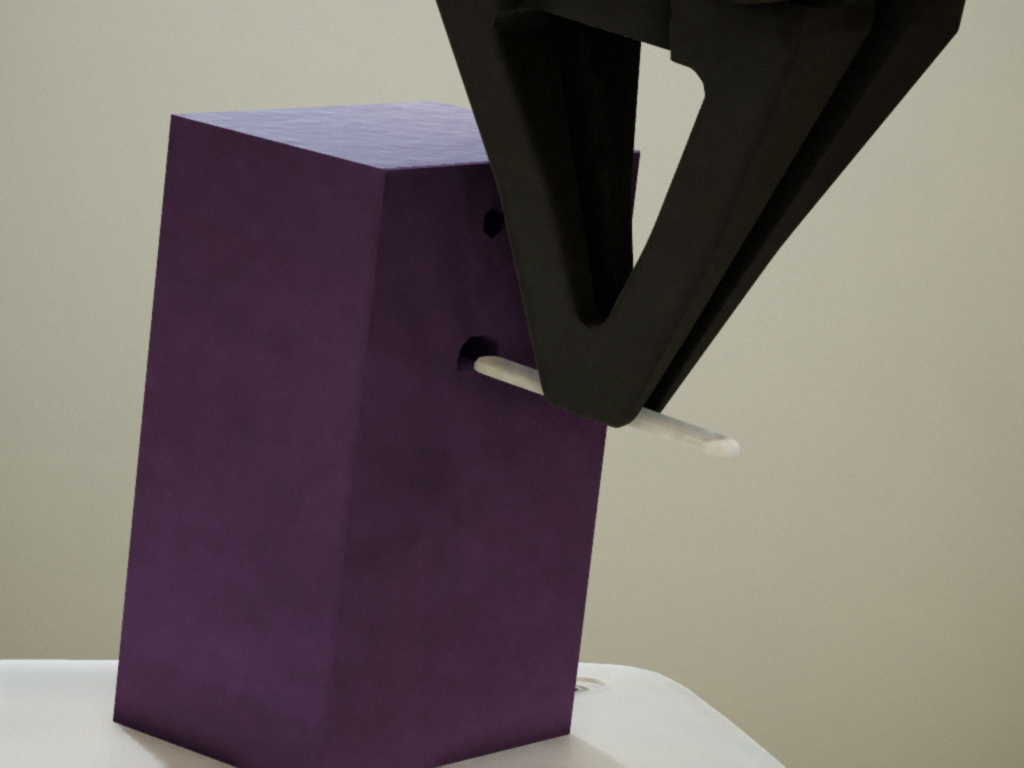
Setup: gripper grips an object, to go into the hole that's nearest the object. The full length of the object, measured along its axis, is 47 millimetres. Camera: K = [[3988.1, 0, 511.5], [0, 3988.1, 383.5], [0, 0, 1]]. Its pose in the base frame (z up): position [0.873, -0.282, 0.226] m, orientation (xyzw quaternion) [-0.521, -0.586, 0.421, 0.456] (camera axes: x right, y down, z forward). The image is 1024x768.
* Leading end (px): (478, 359)
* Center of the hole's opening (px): (478, 352)
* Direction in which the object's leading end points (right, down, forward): [-0.82, -0.29, 0.50]
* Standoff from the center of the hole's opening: 3.8 mm
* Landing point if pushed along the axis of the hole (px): (459, 354)
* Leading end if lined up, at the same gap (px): (497, 357)

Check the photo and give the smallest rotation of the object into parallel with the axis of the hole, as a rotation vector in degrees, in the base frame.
[4, -3, -8]

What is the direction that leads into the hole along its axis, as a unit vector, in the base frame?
[-0.63, -0.78, 0.00]

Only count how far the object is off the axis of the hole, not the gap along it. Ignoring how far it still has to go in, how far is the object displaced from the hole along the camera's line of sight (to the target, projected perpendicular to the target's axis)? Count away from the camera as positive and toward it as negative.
-4.3 mm

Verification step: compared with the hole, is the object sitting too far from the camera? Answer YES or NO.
NO

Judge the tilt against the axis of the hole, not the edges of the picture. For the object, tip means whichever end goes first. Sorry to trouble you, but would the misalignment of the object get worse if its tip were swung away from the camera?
No

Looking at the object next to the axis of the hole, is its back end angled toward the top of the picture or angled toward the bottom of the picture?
Down
